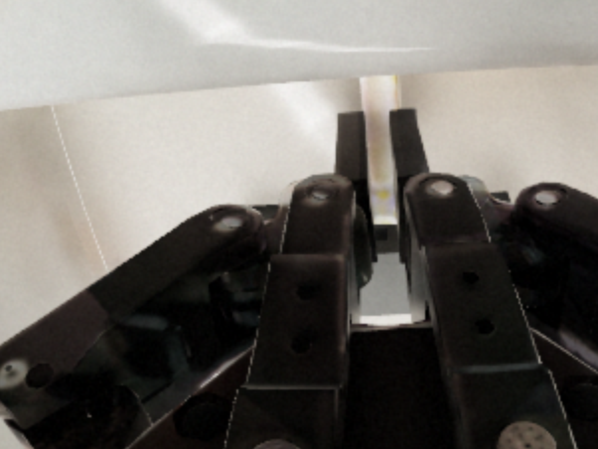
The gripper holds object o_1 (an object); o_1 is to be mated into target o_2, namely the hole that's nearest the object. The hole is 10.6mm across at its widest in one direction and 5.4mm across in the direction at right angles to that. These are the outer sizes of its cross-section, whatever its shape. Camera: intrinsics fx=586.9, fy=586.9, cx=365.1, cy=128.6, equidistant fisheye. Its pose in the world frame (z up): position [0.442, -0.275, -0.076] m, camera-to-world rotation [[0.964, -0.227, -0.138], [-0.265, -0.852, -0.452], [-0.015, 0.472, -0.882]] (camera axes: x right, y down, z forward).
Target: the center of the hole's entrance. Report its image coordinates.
x=368, y=235
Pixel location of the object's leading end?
x=389, y=221
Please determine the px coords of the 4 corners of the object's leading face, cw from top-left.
x=374, y=215, x=407, y=217, x=404, y=226, x=371, y=224
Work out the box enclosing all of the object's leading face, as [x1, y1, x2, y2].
[371, 215, 407, 226]
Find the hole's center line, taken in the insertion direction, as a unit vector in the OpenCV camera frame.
[0.08, 0.88, 0.47]
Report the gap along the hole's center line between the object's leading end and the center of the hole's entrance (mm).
3.0 mm
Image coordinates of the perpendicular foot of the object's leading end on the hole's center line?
x=367, y=227
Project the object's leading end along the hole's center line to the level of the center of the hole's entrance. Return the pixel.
x=389, y=229
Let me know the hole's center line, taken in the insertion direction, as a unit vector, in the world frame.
[-0.19, -0.98, 0.00]
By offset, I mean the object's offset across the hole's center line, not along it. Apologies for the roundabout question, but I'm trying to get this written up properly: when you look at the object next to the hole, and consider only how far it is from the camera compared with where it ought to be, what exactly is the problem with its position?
It's too far from the camera
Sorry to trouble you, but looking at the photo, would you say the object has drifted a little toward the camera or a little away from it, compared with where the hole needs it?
away
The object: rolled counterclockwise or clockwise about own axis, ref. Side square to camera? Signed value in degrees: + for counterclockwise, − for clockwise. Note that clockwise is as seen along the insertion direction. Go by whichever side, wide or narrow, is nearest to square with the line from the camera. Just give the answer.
-13
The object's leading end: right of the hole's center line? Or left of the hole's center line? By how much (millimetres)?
right, 6.1 mm
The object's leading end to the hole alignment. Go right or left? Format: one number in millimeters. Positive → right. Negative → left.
-6.1
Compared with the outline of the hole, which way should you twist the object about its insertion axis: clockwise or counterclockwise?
Twist it counterclockwise.
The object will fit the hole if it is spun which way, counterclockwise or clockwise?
counterclockwise
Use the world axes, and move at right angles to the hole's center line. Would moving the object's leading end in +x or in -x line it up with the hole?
-x
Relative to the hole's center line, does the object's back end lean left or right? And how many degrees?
0 degrees
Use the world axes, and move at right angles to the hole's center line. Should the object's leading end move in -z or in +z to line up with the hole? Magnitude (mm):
+z, 2.2 mm
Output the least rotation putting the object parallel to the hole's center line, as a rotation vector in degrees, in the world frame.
[1, 0, 0]
